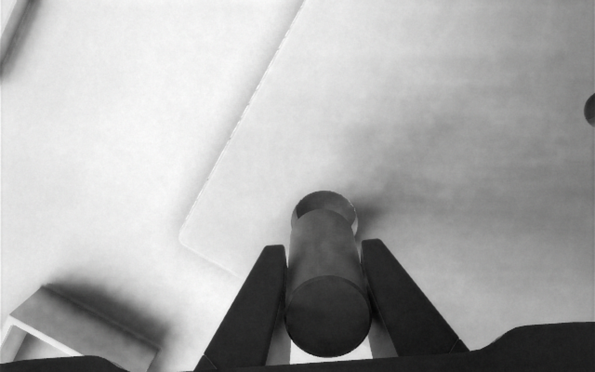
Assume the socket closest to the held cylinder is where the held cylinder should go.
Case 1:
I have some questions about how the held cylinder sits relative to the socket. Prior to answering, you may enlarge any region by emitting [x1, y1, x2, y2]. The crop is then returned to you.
[220, 142, 450, 372]
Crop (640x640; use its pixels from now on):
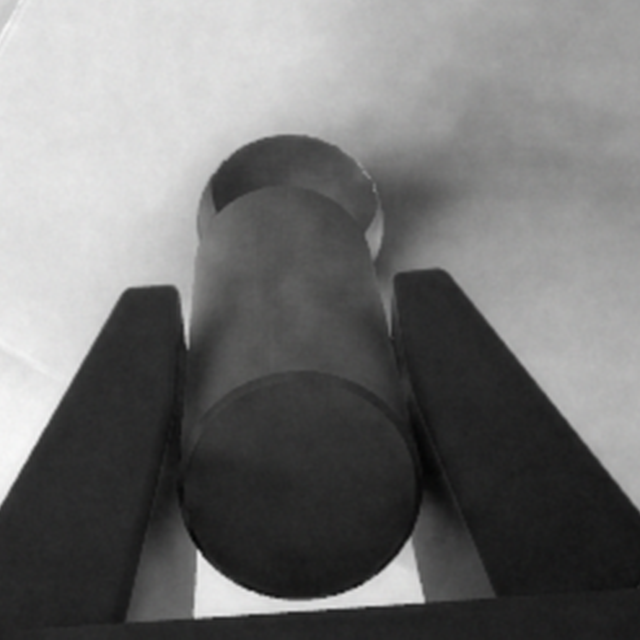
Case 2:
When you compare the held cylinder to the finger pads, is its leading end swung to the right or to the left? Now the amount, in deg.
0°
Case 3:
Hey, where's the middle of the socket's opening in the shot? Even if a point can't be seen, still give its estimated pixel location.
(290,224)
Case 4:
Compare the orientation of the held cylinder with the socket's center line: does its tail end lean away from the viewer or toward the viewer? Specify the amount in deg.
1° toward
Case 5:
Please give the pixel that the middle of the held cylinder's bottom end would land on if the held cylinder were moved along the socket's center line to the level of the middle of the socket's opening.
(285,258)
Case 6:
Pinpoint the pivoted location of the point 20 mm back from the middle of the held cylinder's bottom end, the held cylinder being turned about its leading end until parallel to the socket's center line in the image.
(272,347)
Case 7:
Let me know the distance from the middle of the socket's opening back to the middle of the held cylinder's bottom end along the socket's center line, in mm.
3.9
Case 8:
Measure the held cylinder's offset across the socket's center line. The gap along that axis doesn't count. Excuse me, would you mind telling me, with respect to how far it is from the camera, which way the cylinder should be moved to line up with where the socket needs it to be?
Nearer the camera
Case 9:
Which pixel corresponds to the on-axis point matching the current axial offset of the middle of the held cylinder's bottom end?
(288,236)
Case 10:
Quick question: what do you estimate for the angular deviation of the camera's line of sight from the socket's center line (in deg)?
17
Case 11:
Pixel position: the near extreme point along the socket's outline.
(302,136)
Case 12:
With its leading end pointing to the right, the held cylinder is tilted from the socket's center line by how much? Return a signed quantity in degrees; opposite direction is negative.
-4
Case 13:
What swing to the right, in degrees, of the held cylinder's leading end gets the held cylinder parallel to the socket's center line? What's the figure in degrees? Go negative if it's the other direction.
+4
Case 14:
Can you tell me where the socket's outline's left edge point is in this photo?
(199,211)
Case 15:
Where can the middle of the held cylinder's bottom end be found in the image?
(283,270)
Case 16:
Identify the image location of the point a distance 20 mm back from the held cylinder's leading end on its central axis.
(288,343)
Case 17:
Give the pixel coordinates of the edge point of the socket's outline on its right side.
(381,237)
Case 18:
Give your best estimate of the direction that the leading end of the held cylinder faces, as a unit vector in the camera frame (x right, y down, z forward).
[0.01, -0.22, 0.98]
